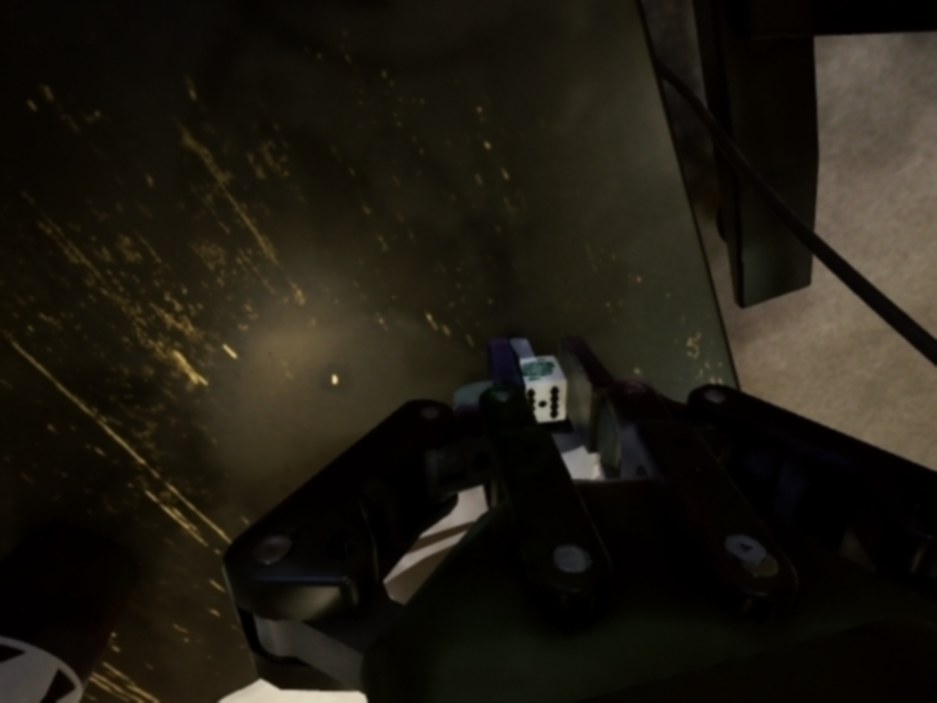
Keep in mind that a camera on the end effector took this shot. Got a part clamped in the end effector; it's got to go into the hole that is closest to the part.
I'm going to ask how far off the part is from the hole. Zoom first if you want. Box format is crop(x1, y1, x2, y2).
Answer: crop(460, 300, 610, 450)
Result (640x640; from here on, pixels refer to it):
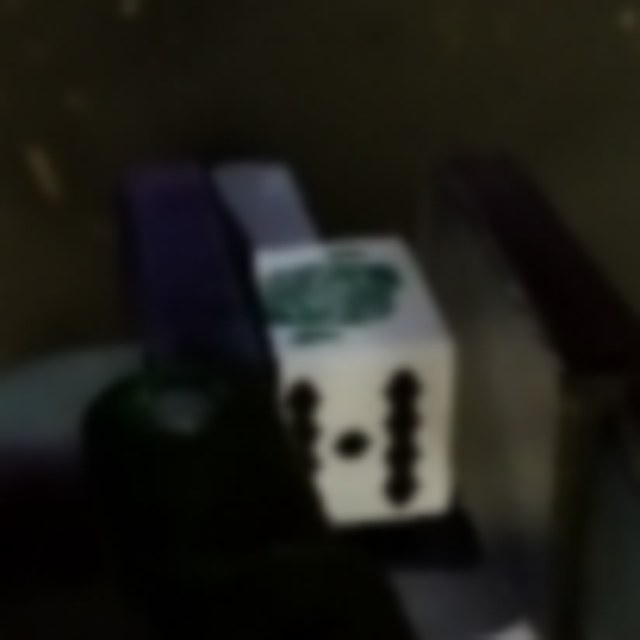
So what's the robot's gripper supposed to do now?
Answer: Turn the part 4° clockwise, as seen from its rear end. Then slide it straight in.
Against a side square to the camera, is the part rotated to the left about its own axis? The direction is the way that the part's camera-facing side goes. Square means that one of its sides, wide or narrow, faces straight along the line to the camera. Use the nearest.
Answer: No
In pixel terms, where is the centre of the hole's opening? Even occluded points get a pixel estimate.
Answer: [330, 491]
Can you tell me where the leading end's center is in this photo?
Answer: [327, 465]
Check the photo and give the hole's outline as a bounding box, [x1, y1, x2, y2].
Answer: [211, 422, 460, 566]
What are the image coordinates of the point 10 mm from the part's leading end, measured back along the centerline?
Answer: [330, 360]
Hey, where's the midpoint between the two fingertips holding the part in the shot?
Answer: [317, 274]
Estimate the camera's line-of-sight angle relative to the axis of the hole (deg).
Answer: 53
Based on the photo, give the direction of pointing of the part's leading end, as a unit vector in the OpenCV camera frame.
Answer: [0.05, 0.86, 0.51]
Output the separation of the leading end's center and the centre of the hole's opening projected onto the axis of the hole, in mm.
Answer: 2
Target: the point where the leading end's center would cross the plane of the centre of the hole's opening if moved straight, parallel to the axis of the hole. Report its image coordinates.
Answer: [326, 490]
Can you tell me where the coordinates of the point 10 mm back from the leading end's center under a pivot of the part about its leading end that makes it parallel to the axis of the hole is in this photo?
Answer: [333, 359]
